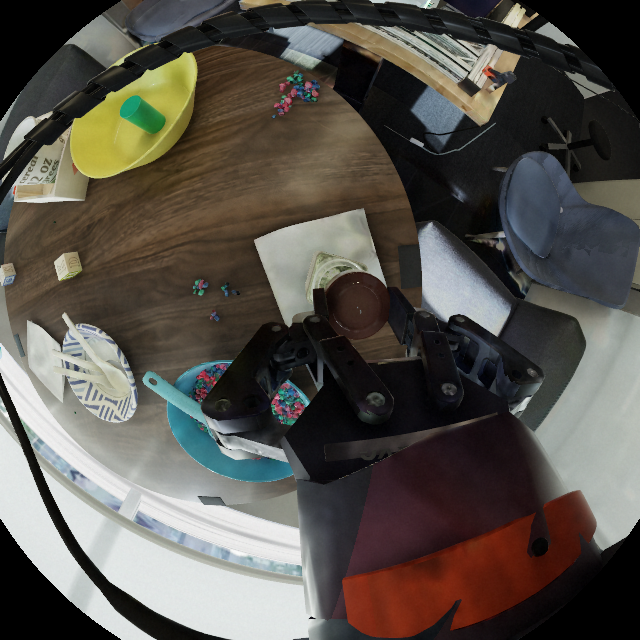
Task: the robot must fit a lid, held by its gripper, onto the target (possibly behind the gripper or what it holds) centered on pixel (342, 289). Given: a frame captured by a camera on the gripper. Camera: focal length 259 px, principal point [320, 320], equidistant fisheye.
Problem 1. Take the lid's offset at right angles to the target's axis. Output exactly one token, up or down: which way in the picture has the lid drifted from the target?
down
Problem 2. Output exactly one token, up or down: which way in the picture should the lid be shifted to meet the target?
up
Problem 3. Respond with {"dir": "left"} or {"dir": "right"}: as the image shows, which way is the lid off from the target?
{"dir": "right"}
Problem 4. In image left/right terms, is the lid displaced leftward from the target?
No
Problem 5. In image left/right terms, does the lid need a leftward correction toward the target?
Yes
